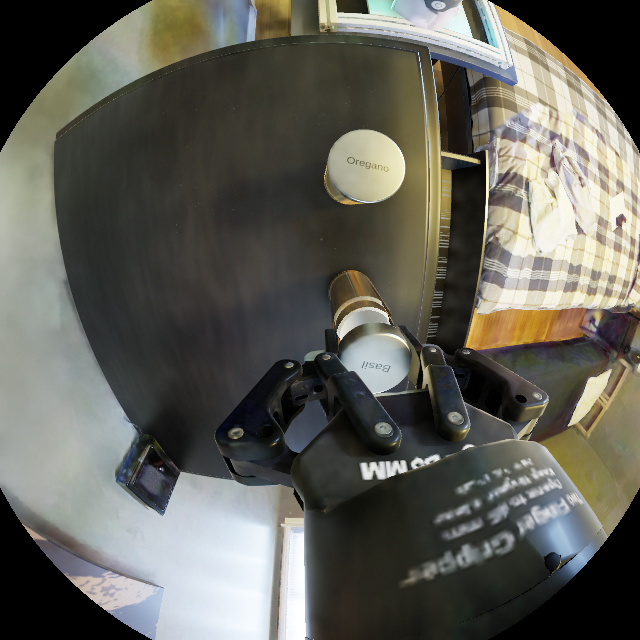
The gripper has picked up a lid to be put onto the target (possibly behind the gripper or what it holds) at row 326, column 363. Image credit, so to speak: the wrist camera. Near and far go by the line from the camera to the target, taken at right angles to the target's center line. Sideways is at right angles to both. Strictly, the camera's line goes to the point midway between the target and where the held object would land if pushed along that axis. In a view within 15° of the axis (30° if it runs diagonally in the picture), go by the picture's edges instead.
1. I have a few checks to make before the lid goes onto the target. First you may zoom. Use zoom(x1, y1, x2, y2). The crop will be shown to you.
zoom(280, 280, 430, 430)
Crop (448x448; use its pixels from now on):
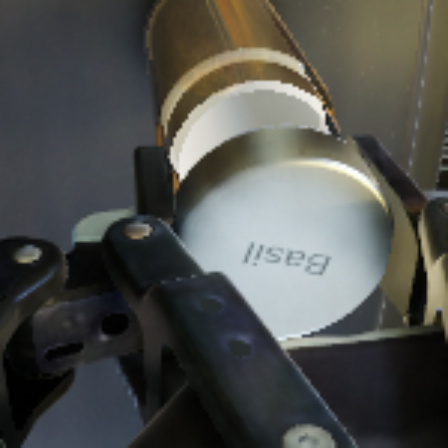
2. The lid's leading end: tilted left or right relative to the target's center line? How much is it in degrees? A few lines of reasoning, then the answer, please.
Leading end at (274, 218)
10 mm back along its center line: (283, 247)
If it were straight, that would be at (283, 246)
The difference has a component of 0.4 px left
At about 5.11 px/mm, that's 0.4 / 5.11 = 0.1 mm
Its back end leans asin(0.1 / 10) = 1° that way, so its leading end points right
So: right, 1°
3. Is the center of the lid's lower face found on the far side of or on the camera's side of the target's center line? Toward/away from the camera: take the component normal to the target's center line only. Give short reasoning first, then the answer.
Leading end at (274, 218), target at (248, 138)
Gap along the axis ≈ 28.9 mm
Pushed straight on, it lands at (251, 152)
Its miss has a component of 14.4 px away from the camera
Scale that way ≈ 3.65 px/mm
Offset = 14.4 / 3.65 = 3.9 mm
So: far side
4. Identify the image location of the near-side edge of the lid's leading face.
(243, 131)
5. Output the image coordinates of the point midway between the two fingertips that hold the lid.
(254, 174)
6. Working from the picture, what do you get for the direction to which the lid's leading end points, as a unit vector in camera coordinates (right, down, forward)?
[-0.01, -0.45, 0.89]
